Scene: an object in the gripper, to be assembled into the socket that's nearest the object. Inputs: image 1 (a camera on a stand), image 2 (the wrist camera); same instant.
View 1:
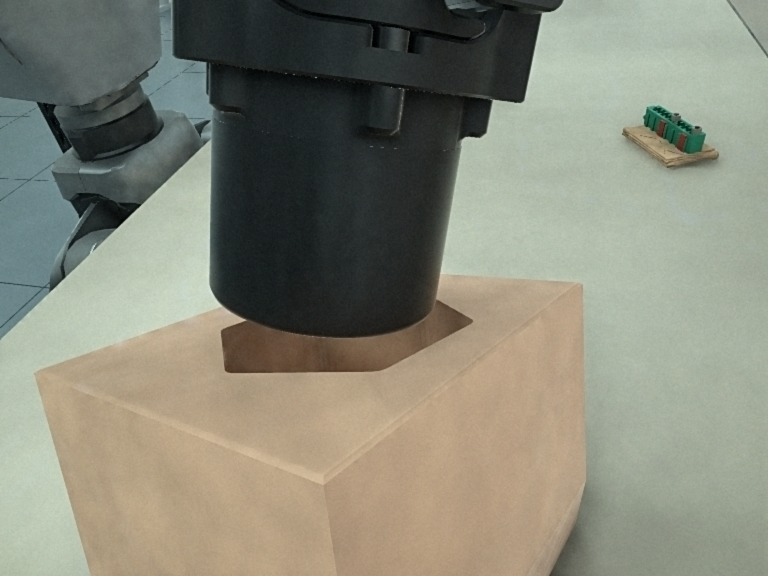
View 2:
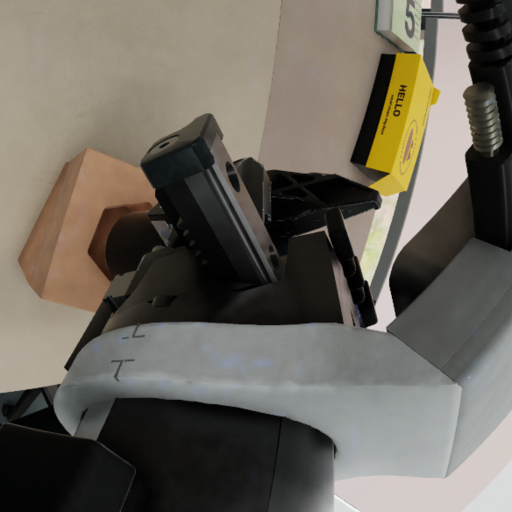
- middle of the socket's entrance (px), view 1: [340, 325]
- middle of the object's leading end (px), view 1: [324, 293]
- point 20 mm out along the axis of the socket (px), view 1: [329, 240]
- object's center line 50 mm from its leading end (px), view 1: [347, 51]
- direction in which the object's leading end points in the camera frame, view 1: [-0.12, 0.93, 0.35]
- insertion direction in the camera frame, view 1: [0.10, 0.96, 0.25]
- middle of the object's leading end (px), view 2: [137, 251]
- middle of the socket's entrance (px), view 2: [133, 245]
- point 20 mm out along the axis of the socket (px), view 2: [146, 246]
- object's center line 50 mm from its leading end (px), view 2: [197, 254]
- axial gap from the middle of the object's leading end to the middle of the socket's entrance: 8.8 mm
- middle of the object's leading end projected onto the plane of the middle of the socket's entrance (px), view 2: [131, 250]
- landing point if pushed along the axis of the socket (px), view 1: [329, 330]

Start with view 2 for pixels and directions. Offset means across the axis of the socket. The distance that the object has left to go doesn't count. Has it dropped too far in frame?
Yes

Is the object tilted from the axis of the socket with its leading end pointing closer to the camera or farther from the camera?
closer

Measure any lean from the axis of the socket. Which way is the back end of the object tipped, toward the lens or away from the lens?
Away from the lens

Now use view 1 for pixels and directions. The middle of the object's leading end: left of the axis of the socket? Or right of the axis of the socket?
left
